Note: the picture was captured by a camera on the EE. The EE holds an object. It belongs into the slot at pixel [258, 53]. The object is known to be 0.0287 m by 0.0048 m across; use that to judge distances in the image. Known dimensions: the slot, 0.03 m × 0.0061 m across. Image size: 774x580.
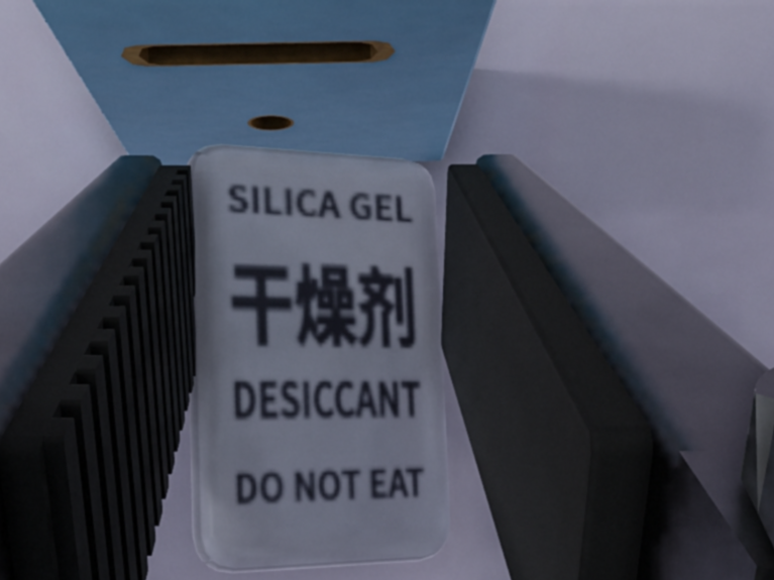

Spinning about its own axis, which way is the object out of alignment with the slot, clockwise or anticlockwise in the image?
It's out clockwise.

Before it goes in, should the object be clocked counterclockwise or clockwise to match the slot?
counterclockwise

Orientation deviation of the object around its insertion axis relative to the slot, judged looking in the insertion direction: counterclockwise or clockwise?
clockwise

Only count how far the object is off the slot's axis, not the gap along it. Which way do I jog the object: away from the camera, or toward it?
away

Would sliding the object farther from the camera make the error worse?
No

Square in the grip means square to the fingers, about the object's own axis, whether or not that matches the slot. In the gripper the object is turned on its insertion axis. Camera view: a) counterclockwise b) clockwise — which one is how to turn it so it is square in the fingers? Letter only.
a

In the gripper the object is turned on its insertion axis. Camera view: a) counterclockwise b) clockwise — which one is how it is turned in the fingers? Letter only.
b

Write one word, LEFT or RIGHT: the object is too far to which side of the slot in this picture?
RIGHT
